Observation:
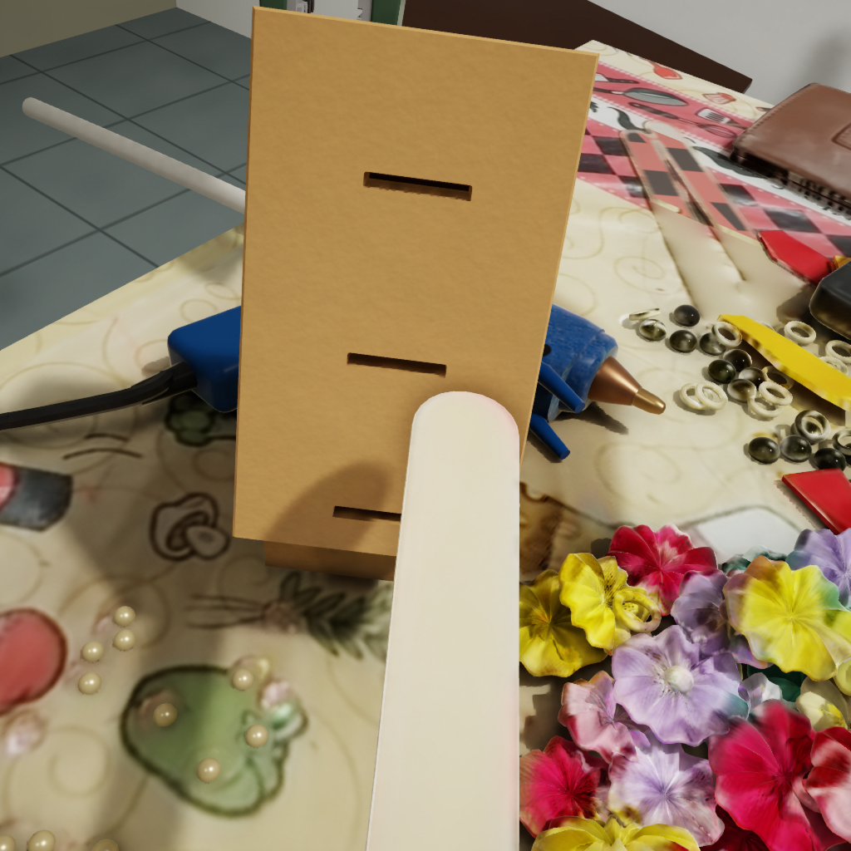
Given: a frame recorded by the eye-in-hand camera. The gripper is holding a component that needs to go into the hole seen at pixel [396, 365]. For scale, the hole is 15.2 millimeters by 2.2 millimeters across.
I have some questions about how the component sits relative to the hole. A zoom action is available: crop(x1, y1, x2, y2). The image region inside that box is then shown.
crop(190, 310, 680, 800)
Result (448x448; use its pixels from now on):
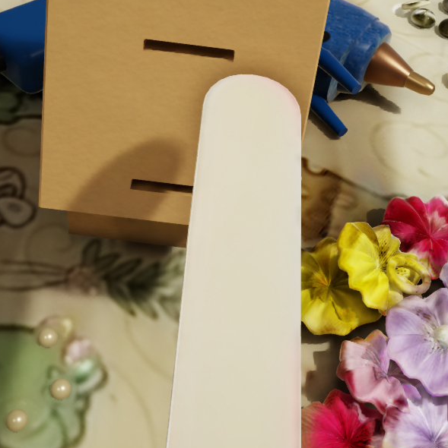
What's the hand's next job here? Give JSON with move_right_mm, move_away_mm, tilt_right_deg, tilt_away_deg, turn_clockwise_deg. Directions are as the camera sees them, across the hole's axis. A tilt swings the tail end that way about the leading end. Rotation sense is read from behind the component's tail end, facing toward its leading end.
{"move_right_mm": -10.5, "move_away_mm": -0.1, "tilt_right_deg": 2, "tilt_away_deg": -26, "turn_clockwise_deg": 0}
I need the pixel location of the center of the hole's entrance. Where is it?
(188, 50)
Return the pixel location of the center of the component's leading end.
(253, 77)
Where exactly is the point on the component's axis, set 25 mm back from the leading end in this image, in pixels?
(245, 215)
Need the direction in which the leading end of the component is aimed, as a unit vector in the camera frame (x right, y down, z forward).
[0.08, -0.75, 0.65]
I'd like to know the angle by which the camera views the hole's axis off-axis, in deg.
19°
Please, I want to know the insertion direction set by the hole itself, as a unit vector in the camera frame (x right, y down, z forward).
[0.02, -0.39, 0.92]
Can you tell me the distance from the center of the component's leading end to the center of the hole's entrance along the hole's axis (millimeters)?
10.8 mm
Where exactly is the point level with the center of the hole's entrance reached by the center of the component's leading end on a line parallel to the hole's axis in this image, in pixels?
(252, 53)
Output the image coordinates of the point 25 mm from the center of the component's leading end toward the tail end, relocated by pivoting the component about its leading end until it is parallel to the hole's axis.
(258, 150)
